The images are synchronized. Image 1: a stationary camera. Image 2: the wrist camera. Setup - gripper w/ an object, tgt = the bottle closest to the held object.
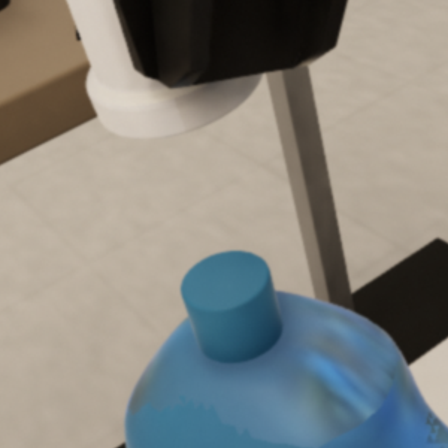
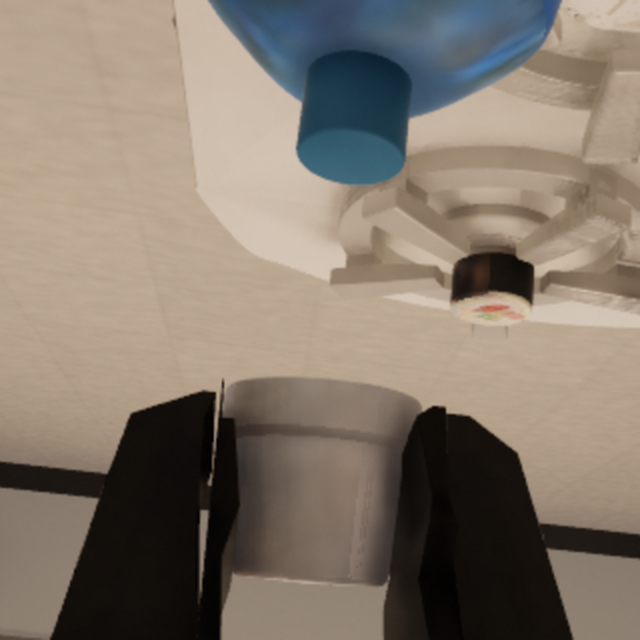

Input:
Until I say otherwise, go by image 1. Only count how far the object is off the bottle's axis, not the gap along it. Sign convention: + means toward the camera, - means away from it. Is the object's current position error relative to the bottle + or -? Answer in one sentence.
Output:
The error is -.
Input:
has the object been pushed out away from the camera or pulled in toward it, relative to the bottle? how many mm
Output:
pushed out away from the camera, 0.8 mm
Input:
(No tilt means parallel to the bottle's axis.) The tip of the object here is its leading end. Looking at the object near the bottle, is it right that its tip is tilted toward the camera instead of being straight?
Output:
No
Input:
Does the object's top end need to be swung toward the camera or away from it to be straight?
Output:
The top end needs to be swung away from the camera.
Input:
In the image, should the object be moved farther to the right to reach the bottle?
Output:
No
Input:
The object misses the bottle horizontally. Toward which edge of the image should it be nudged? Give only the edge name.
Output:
left
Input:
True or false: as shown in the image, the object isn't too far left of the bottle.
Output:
True
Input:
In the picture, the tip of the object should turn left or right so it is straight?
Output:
left
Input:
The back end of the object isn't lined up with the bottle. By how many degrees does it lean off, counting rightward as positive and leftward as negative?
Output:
-4°
